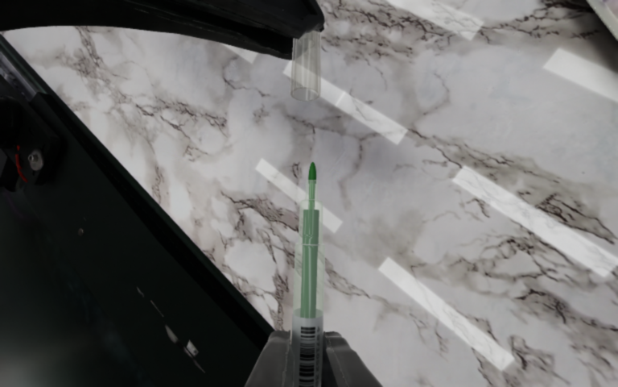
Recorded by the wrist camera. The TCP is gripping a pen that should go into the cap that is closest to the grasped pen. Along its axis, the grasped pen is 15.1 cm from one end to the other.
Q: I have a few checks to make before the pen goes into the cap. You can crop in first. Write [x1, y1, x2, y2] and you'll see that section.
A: [220, 60, 420, 260]
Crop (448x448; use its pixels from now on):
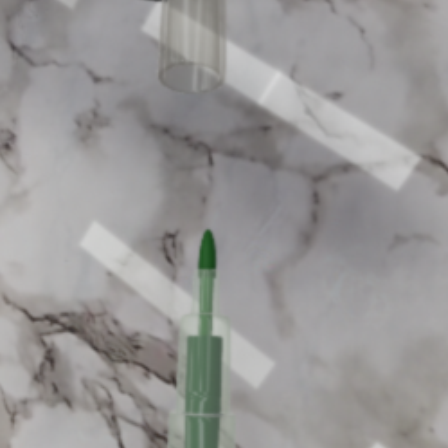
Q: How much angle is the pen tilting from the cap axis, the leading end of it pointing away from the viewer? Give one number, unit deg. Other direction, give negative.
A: -1
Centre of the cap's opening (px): (191,78)
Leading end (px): (208,229)
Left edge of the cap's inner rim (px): (163,77)
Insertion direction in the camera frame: [0.03, -0.99, 0.11]
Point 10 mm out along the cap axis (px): (189,142)
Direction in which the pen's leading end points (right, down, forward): [0.03, -0.99, 0.10]
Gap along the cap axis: 23.2 mm
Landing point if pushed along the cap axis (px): (212,79)
